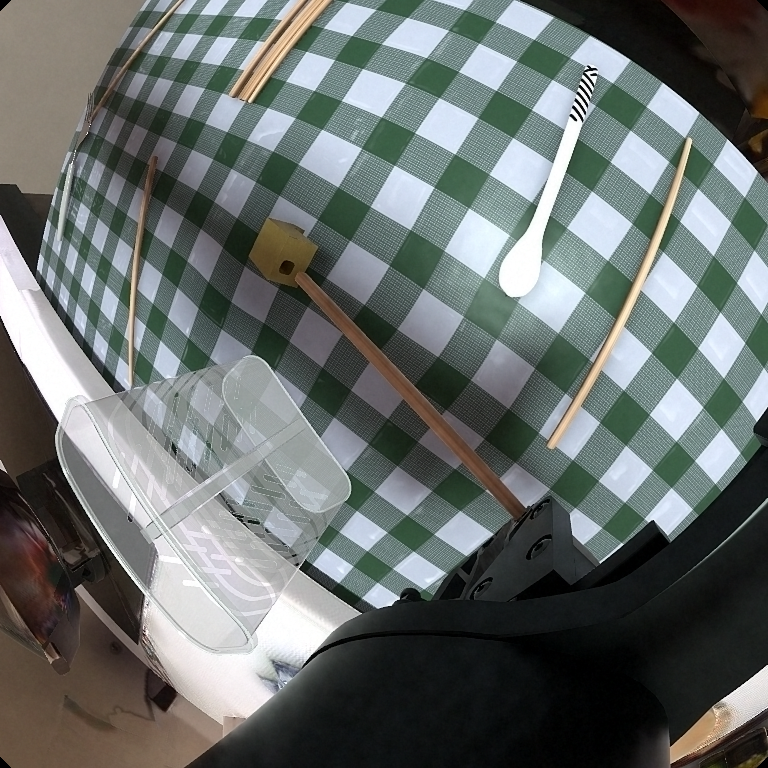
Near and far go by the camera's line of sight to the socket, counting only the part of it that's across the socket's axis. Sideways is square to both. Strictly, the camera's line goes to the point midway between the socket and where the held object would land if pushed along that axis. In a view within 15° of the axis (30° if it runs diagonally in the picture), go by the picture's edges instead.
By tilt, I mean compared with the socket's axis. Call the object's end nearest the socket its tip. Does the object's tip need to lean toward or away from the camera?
It needs to lean away from the camera.
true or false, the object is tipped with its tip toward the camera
true
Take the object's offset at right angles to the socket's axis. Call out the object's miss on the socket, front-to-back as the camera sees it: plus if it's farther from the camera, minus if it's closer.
-3.8 mm
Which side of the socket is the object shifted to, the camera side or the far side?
The camera side, 3.8 mm.
